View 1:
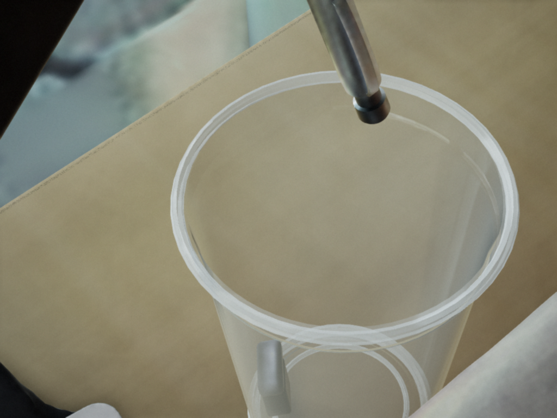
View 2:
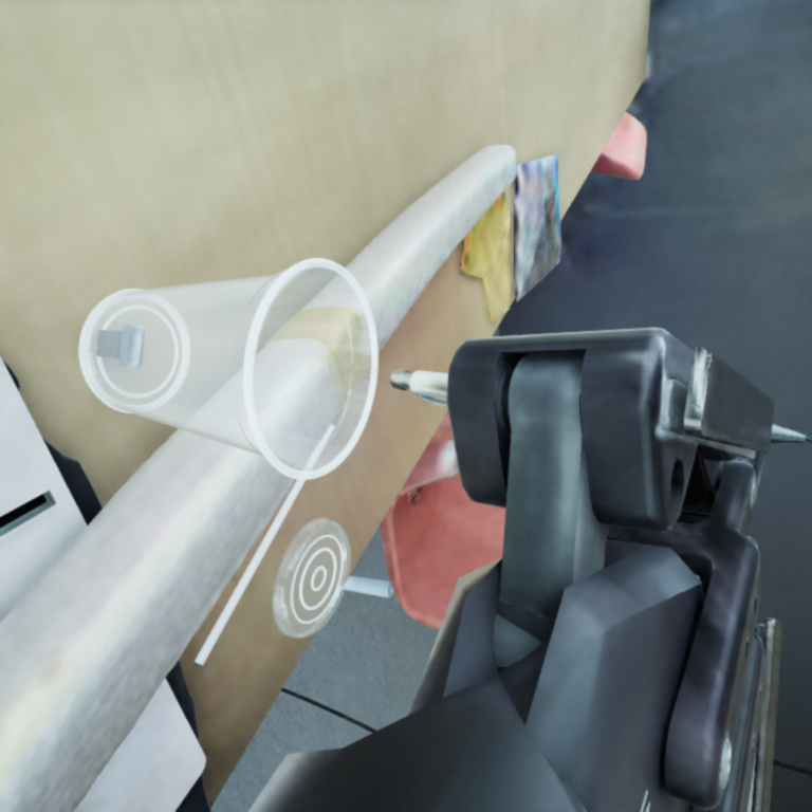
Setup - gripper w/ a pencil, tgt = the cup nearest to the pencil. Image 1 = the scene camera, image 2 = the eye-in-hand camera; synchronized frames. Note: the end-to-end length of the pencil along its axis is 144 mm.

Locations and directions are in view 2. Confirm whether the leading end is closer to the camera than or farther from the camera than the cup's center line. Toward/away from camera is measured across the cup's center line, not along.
farther
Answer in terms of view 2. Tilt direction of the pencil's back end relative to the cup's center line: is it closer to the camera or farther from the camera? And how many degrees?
16 degrees closer
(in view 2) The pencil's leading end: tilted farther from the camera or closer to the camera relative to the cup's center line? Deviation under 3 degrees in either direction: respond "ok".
farther
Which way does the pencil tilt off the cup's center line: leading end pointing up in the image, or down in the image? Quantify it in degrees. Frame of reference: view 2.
1 degree up
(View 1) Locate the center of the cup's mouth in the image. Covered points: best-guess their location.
[343, 191]
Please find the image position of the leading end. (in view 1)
[374, 112]
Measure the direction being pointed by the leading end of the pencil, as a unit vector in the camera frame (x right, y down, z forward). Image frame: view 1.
[0.31, 0.55, 0.77]
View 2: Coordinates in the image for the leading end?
[395, 379]
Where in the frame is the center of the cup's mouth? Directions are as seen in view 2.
[325, 371]
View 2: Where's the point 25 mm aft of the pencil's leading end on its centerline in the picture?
[442, 385]
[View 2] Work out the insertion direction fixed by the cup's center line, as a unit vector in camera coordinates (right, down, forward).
[-0.89, -0.11, 0.44]
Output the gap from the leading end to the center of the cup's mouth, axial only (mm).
30.2
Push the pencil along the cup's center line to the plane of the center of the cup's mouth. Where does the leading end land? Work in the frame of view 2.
[335, 372]
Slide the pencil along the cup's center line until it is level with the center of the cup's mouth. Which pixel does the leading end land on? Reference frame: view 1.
[371, 189]
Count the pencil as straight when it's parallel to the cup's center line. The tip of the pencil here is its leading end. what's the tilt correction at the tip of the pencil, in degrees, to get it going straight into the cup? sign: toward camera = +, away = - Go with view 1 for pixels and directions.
+4°
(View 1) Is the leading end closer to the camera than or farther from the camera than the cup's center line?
farther
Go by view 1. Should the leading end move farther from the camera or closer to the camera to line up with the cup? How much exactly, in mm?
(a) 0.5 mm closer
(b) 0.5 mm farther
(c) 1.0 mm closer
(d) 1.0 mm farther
c
